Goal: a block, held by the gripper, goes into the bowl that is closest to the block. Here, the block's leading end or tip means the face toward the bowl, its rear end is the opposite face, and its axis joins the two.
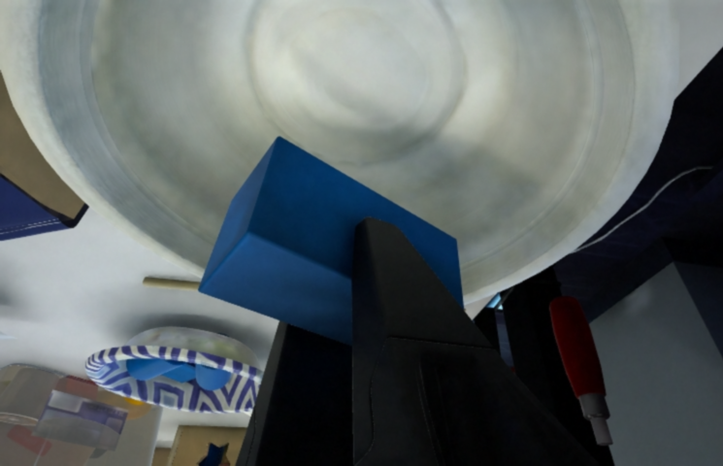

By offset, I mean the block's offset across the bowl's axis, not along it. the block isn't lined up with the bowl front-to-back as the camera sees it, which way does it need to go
forward, toward the camera
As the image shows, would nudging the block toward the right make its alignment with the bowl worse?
Yes
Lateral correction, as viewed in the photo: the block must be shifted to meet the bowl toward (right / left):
Left
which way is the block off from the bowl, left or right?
right
